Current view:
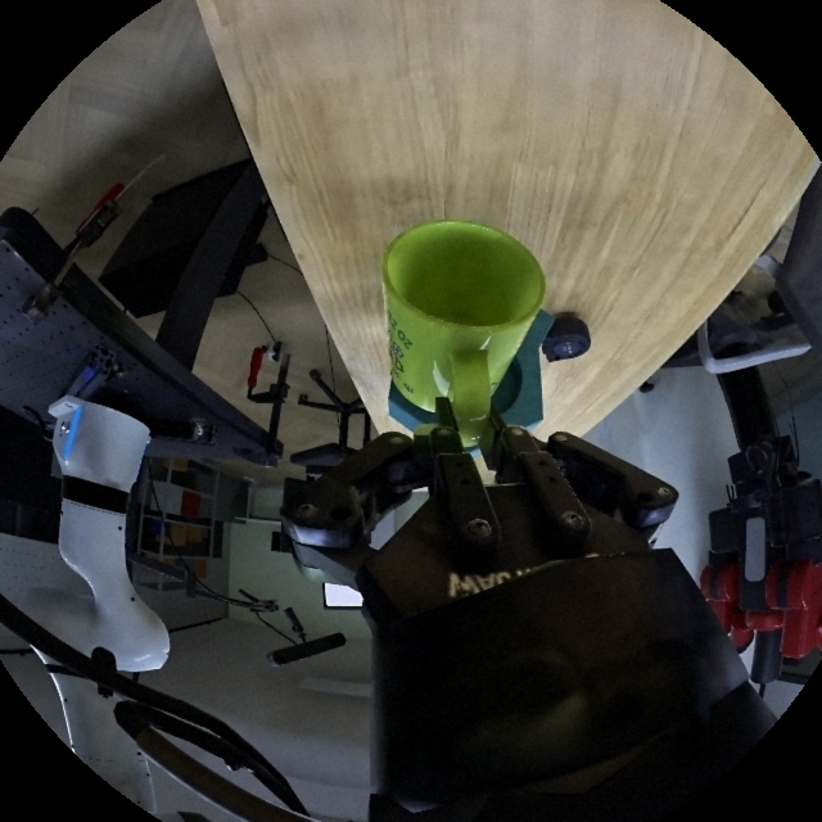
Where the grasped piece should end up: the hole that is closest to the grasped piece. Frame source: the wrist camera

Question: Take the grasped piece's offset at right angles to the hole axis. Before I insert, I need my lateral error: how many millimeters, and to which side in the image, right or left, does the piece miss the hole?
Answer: 19.8 mm, left
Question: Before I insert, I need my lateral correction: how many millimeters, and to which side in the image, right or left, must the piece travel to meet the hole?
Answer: 19.8 mm, right
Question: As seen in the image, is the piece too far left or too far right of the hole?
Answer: Too far left
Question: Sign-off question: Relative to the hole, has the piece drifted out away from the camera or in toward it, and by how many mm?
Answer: In toward the camera, 13.8 mm
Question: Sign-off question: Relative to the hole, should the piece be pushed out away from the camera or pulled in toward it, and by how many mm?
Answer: Out away from the camera, 13.8 mm
